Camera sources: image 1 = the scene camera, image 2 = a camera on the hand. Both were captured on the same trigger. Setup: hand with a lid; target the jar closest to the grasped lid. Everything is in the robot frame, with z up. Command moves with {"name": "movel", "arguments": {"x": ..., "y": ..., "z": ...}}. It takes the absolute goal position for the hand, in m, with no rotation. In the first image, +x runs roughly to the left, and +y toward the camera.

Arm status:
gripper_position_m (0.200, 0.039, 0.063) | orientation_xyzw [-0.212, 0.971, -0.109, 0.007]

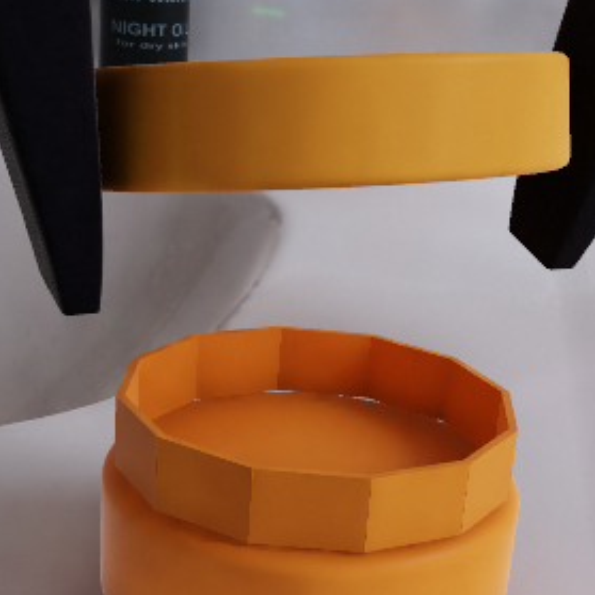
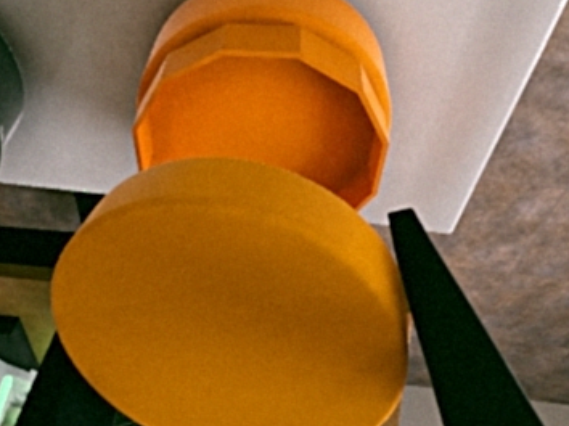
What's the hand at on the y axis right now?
0.039 m
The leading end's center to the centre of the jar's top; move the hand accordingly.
{"name": "movel", "arguments": {"x": 0.198, "y": 0.031, "z": 0.025}}
